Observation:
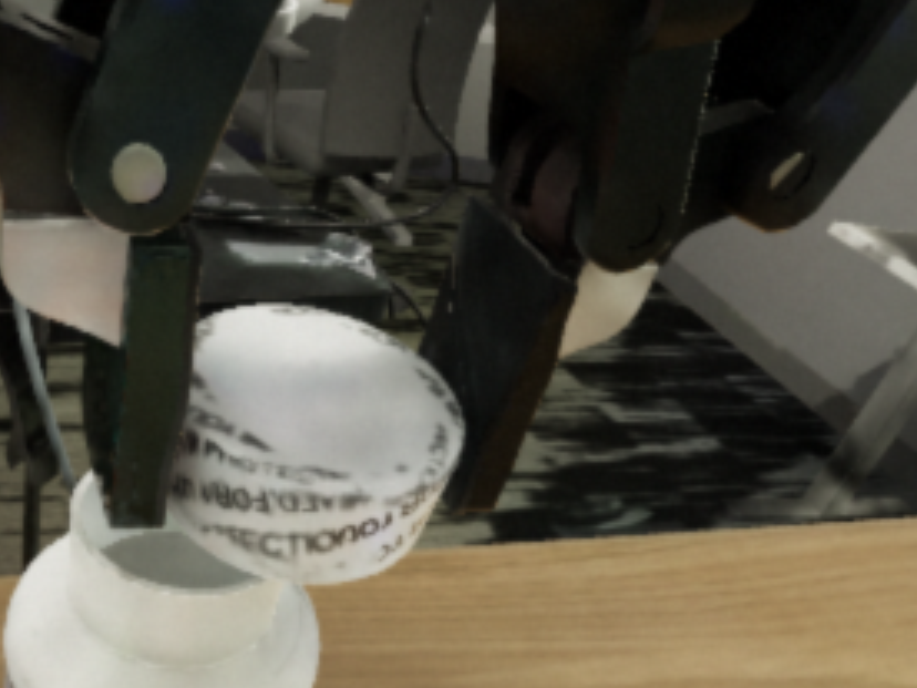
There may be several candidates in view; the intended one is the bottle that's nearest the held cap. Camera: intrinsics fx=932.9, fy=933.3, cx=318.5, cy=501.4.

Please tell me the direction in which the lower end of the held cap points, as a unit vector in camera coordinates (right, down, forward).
[-0.25, 0.71, 0.66]

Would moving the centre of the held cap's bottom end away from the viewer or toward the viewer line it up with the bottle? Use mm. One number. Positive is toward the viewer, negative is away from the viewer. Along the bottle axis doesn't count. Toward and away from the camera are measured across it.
6.1

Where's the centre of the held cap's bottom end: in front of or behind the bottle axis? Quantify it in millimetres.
6.1 mm behind

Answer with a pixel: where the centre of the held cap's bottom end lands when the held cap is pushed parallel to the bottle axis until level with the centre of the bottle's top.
[283, 506]

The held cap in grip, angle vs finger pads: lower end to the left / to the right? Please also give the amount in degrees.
0.4° left

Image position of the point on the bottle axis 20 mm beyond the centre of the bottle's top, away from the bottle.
[208, 389]

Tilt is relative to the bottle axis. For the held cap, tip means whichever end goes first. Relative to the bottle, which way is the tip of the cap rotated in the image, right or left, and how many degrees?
Left, 2.6 degrees

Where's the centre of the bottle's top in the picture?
[187, 514]

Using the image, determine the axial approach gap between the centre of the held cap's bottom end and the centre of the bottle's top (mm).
3.7

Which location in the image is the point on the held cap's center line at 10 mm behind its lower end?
[306, 431]

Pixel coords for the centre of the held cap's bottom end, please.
[289, 486]

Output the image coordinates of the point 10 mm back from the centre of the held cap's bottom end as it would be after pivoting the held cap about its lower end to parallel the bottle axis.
[303, 427]

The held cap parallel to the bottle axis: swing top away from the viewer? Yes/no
yes
